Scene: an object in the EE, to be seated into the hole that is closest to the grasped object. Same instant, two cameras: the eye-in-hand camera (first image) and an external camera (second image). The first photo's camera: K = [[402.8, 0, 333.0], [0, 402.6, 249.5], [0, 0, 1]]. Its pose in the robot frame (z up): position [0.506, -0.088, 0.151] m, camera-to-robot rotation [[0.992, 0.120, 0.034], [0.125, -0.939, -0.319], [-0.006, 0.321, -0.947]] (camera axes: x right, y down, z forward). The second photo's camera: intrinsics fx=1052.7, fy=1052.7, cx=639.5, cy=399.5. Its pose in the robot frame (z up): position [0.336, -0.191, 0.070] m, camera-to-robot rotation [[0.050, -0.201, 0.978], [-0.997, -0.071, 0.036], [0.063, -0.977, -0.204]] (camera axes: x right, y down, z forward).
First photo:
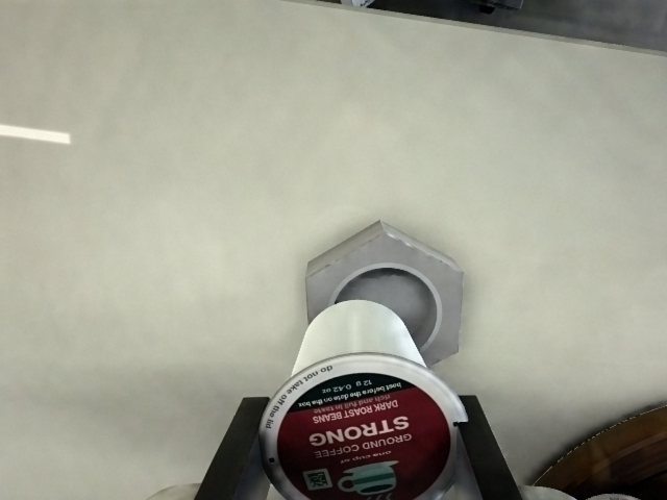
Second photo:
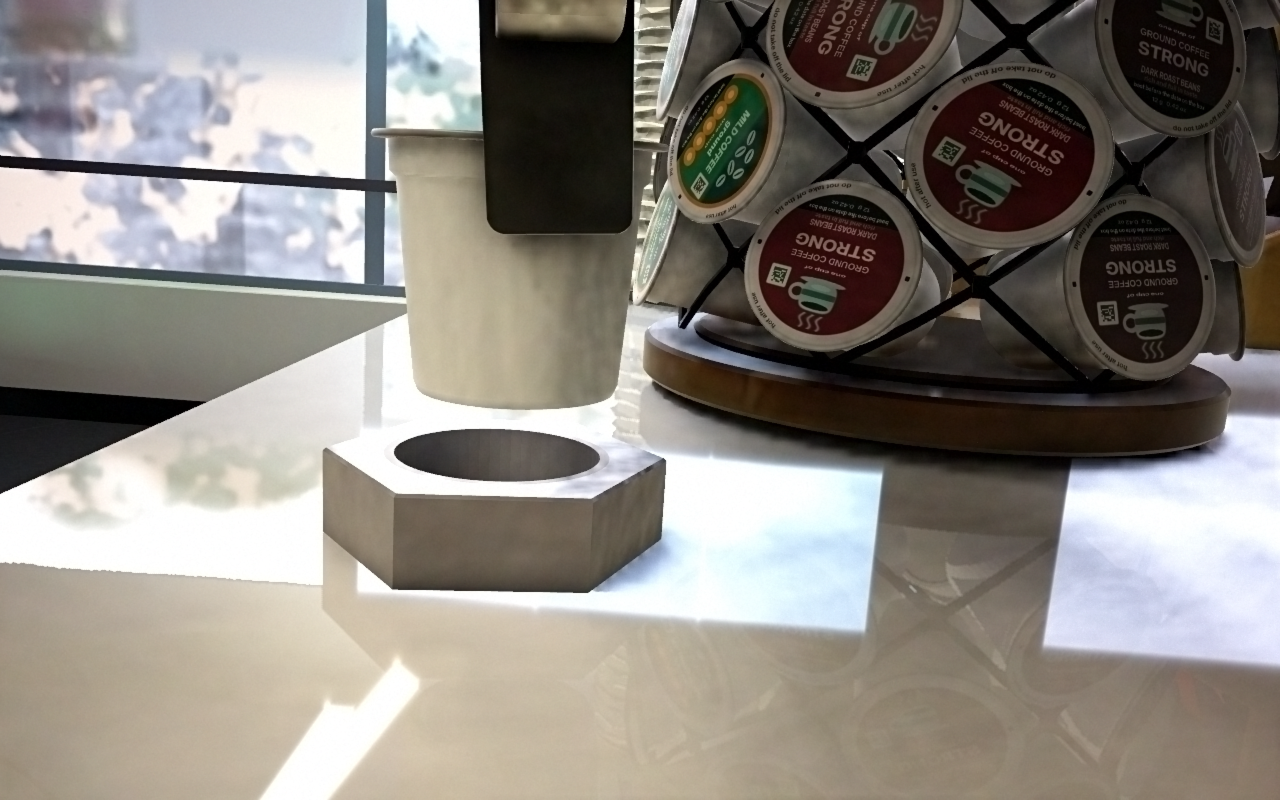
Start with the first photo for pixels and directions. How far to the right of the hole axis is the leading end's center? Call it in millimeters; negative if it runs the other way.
-11.5
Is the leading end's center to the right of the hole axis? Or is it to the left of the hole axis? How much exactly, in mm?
left, 11.5 mm
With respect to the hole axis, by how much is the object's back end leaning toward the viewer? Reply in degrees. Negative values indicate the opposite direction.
1
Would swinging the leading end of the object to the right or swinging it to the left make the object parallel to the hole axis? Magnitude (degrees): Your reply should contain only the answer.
0°
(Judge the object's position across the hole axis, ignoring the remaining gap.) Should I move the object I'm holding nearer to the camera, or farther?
I should move it nearer.
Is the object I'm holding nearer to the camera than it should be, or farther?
It's farther than it should be.
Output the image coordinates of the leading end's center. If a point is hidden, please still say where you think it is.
(356, 346)
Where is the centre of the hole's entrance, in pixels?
(384, 317)
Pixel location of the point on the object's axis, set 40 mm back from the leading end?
(363, 433)
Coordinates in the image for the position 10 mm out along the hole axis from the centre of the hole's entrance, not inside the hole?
(387, 330)
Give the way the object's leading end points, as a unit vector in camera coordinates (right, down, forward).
[0.01, -0.31, 0.95]
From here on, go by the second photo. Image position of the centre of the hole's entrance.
(498, 452)
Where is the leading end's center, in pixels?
(516, 390)
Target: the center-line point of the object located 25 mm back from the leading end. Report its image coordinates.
(519, 251)
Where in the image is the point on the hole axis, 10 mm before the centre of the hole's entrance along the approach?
(500, 402)
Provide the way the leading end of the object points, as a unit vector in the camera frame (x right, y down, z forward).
[-0.05, 0.98, 0.21]
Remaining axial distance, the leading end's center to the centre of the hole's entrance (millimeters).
14.7 mm
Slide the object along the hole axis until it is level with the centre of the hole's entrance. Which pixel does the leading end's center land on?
(512, 468)
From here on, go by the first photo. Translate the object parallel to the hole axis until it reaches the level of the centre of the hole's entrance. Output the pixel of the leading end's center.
(354, 324)
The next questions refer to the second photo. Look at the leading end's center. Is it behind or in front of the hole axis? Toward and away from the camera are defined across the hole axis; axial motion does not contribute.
in front
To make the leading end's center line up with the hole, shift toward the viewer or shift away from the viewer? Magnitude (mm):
away, 11.2 mm
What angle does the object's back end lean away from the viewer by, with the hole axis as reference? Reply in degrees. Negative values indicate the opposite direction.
0
